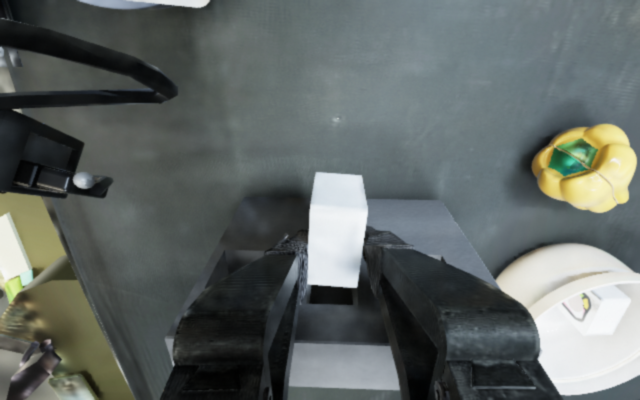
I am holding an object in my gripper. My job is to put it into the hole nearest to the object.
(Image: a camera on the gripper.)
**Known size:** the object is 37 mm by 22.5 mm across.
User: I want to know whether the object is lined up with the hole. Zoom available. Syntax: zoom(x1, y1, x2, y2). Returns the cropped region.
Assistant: zoom(270, 160, 440, 330)
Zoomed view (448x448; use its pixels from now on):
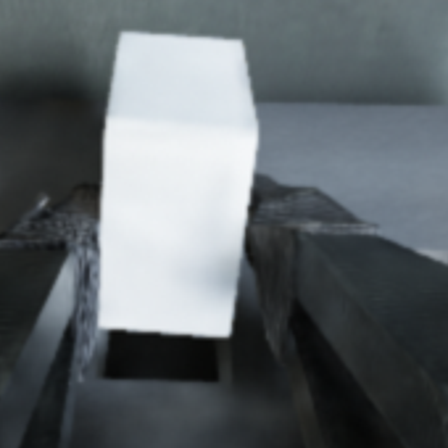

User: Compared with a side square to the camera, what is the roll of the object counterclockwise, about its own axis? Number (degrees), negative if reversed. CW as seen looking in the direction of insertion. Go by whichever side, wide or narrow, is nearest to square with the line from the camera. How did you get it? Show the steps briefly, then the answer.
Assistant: Across its leading end, its midline runs from (104, 263) to (223, 272)
Square to the camera, that would run from (104, 261) to (223, 274)
So it's rolled about 2° counterclockwise
=> 2

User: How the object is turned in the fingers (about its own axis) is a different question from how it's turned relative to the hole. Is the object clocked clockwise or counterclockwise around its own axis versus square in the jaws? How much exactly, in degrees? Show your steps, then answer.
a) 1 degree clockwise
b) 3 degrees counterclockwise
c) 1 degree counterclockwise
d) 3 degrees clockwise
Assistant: Across its leading end, its midline runs from (104, 263) to (223, 272)
Square in the fingers, that would run from (104, 265) to (223, 270)
So it's rolled about 3° clockwise
=> d

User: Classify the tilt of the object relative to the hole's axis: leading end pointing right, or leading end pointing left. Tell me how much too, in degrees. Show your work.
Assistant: Leading end at (163, 267)
30 mm back along its center line: (177, 122)
If it were straight, that would be at (167, 122)
The difference has a component of 9.6 px right
At about 6.02 px/mm, that's 9.6 / 6.02 = 1.6 mm
Its rear end leans asin(1.6 / 30) = 3° that way, so its leading end points left
=> 3 degrees left

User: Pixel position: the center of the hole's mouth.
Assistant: (163, 304)

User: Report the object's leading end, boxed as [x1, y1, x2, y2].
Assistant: [95, 207, 228, 343]

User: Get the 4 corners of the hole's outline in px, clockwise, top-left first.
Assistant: (106, 242), (220, 245), (234, 382), (92, 378)

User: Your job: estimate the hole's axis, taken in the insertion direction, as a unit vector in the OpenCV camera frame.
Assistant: [0.00, 0.89, 0.45]

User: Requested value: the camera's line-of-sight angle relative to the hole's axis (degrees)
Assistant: 50

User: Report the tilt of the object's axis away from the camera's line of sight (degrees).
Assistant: 52

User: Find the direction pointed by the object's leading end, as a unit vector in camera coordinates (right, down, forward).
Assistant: [-0.06, 0.89, 0.45]

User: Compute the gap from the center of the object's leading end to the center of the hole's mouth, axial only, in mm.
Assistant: 8.6

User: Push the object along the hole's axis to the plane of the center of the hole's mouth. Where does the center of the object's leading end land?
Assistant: (162, 304)

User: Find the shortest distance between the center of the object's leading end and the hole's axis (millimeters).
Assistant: 0.1
